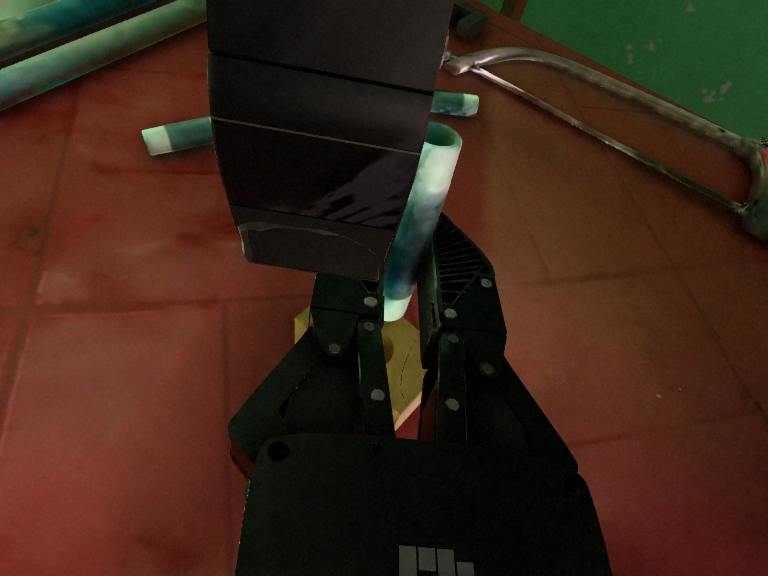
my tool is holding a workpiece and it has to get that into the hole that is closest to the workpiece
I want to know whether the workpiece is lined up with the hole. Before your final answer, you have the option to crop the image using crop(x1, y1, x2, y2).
crop(240, 150, 540, 450)
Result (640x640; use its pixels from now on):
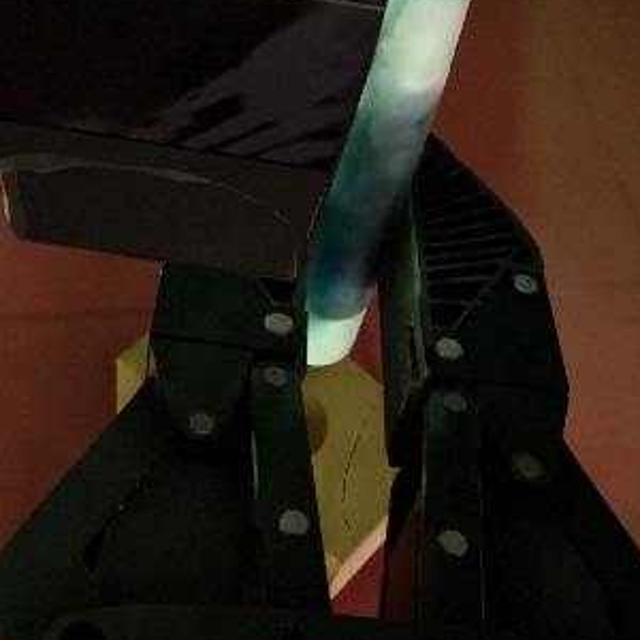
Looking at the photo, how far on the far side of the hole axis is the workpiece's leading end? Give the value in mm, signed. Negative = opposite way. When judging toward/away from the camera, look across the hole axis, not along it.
6
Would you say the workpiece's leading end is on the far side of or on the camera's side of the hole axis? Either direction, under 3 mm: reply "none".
Far side
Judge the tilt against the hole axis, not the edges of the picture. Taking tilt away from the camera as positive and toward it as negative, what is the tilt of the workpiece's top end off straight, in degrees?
+10°
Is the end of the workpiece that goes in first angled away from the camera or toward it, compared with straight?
toward
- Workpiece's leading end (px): (310, 333)
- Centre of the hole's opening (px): (283, 422)
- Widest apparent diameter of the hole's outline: 89 px
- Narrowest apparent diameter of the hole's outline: 80 px
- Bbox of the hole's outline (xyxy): [239, 382, 327, 463]
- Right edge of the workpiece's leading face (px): (352, 346)
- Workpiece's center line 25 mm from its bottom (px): (332, 257)
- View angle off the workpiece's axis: 42°
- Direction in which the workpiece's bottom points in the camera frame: [-0.18, 0.68, 0.71]
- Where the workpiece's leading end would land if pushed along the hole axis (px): (290, 400)
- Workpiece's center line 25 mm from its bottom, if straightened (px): (329, 272)
